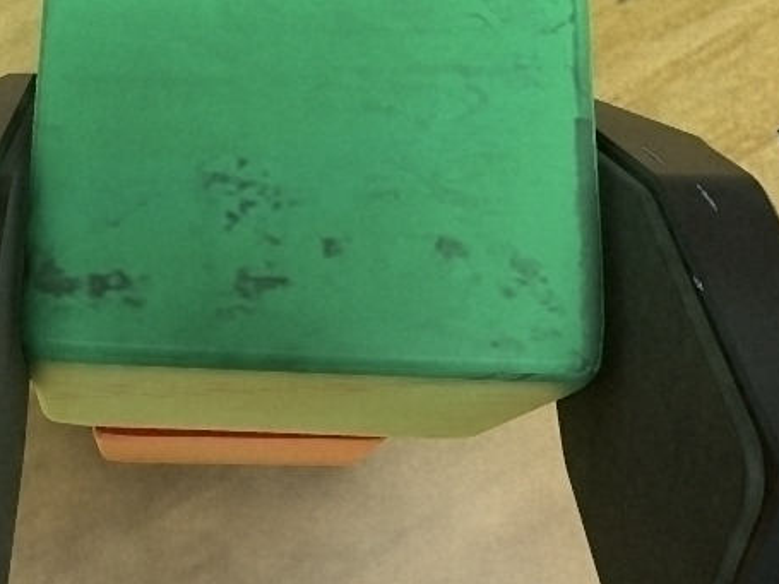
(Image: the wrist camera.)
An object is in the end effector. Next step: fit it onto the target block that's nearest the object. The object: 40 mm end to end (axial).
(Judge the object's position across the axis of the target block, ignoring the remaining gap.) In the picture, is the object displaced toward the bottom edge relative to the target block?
Yes

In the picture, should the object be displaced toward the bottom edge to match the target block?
No

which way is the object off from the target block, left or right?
left
